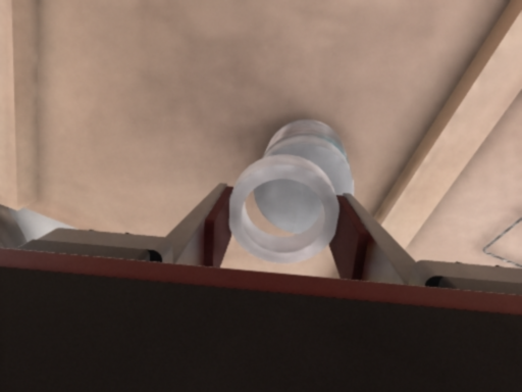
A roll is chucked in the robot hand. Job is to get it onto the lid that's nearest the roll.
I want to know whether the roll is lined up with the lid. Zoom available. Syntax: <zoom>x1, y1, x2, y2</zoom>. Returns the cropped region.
<zoom>180, 120, 410, 350</zoom>
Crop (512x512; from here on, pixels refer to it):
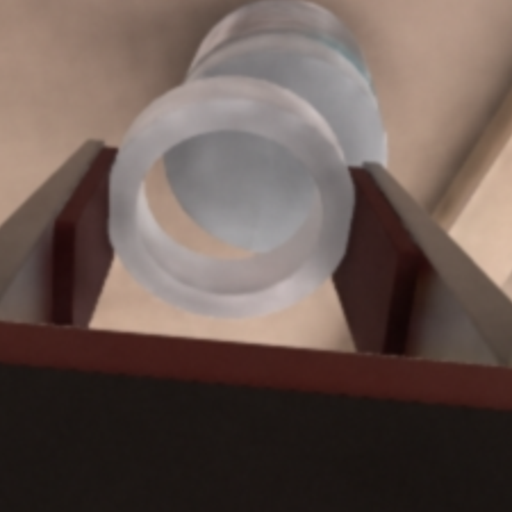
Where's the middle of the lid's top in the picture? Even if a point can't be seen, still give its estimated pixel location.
(271, 159)
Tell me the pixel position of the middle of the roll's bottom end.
(228, 185)
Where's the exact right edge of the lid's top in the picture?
(386, 175)
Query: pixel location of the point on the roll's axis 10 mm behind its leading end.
(228, 209)
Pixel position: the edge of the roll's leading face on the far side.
(216, 280)
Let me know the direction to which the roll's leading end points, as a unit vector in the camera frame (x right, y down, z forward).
[0.07, -0.43, 0.90]
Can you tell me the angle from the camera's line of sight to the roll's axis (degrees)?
27
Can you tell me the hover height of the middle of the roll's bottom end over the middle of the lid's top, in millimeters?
17.6
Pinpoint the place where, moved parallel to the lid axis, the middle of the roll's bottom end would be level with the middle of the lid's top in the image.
(236, 149)
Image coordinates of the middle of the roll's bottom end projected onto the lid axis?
(268, 196)
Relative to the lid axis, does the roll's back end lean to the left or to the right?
right
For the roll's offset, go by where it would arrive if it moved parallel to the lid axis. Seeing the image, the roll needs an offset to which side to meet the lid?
The right
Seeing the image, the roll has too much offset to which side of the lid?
The left
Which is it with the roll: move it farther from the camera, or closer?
Move it farther from the camera, 1.2 mm.
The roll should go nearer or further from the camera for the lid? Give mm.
Further, 1.2 mm.
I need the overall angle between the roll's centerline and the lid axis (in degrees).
4
